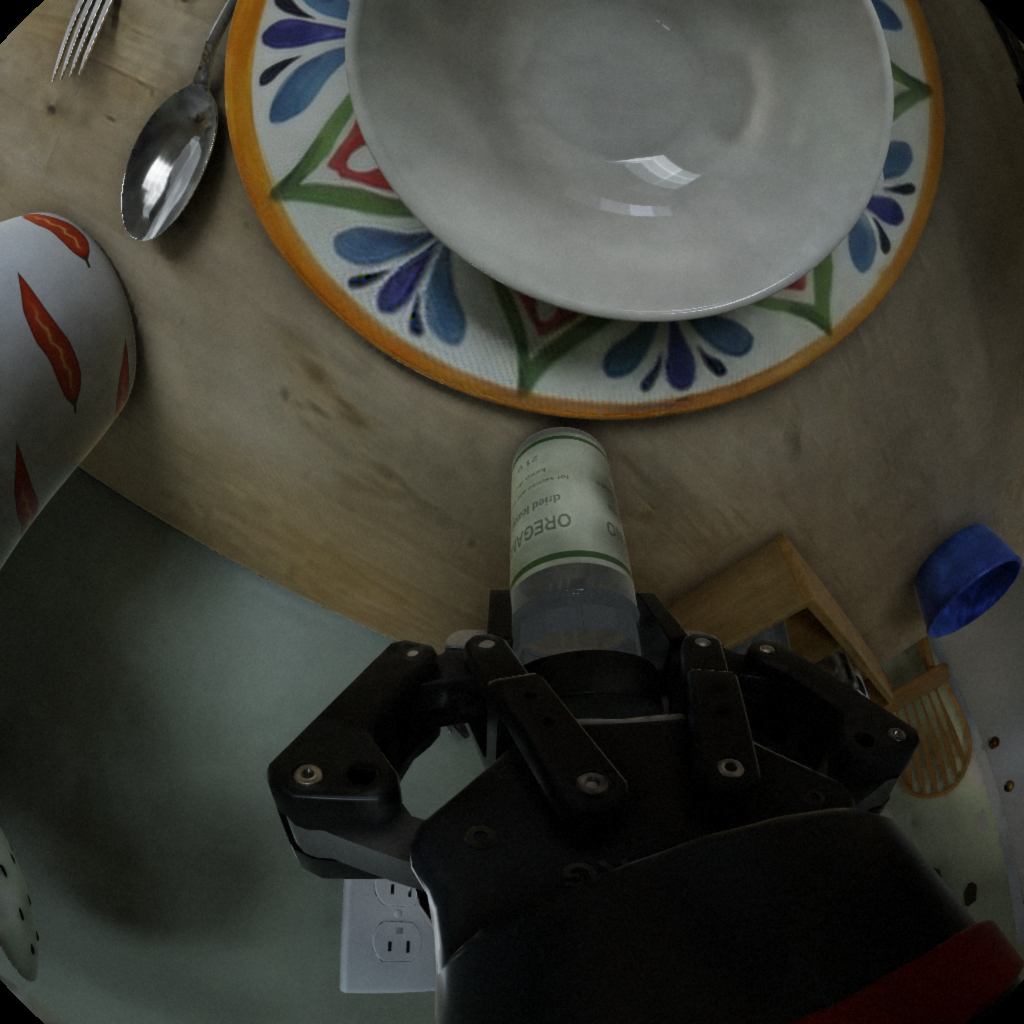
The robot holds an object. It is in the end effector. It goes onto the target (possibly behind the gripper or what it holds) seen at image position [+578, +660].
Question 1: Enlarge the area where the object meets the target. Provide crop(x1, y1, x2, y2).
crop(420, 550, 680, 810)
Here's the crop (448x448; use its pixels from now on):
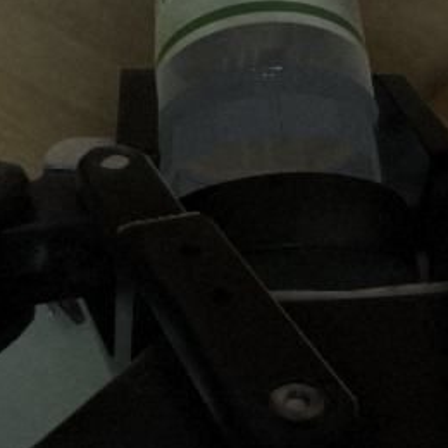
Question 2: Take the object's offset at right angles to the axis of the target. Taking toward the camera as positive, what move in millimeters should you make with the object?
-3.0 mm
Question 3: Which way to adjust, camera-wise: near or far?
Far.
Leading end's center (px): (277, 237)
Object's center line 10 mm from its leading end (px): (281, 285)
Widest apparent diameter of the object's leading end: 271 px
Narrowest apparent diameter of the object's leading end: 113 px
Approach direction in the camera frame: [0.00, -0.69, 0.72]
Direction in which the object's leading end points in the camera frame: [-0.01, -0.69, 0.72]
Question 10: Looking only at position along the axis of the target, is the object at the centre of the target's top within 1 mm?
No
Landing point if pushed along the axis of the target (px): (272, 183)
